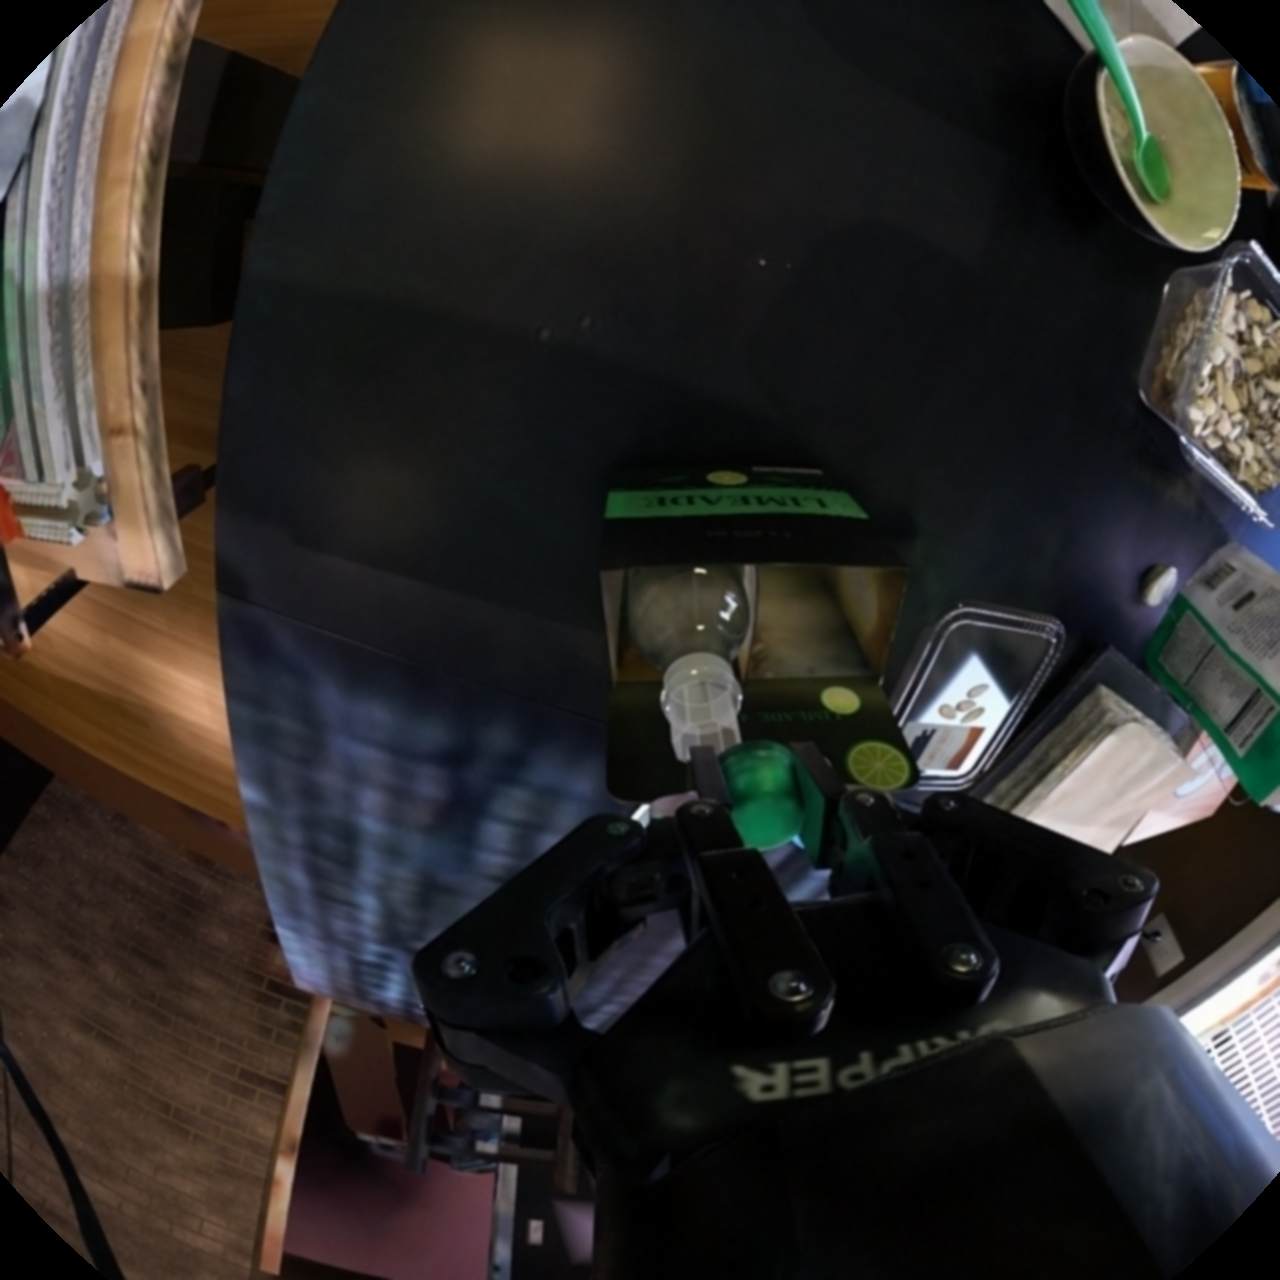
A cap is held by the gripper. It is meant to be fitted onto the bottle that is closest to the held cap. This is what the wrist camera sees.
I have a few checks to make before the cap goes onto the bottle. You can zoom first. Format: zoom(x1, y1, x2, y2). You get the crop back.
zoom(630, 630, 890, 890)
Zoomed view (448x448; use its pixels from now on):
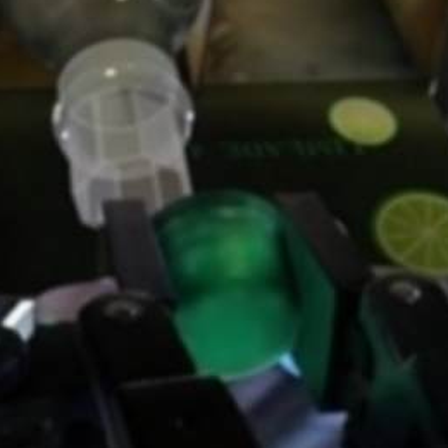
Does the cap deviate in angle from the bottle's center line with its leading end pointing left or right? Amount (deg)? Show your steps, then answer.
Leading end at [210, 241]
20 mm back along its center line: [226, 335]
If it were straight, that would be at [228, 335]
The difference has a component of 1.3 px left
At about 6.41 px/mm, that's 1.3 / 6.41 = 0.2 mm
Its back end leans asin(0.2 / 20) = 1° that way, so its leading end points right
Answer: 1° right
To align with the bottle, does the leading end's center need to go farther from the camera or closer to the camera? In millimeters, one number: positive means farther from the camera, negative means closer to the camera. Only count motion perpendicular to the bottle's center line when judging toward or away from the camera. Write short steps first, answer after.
Leading end at [210, 241], bottle at [134, 196]
Gap along the axis ≈ 7.4 mm
Pushed straight on, it lands at [203, 209]
Its miss has a component of 25.0 px farther from the camera
Scale that way ≈ 3.92 px/mm
Offset = 25.0 / 3.92 = 6.4 mm
Answer: -6.4
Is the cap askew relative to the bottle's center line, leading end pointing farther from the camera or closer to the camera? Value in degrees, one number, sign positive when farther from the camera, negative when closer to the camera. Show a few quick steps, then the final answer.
If it were straight, the cap would be seen about 50° from end-on
It's seen about 49° from end-on
Its back end leans 50 - 49 = 1° closer to the camera, so its leading end points farther from the camera
Answer: 1
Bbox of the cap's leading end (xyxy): [136, 188, 283, 288]
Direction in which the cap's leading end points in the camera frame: [0.00, -0.57, 0.82]
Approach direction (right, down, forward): [-0.01, -0.58, 0.81]
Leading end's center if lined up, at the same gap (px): [138, 228]
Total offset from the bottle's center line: 13.1 mm
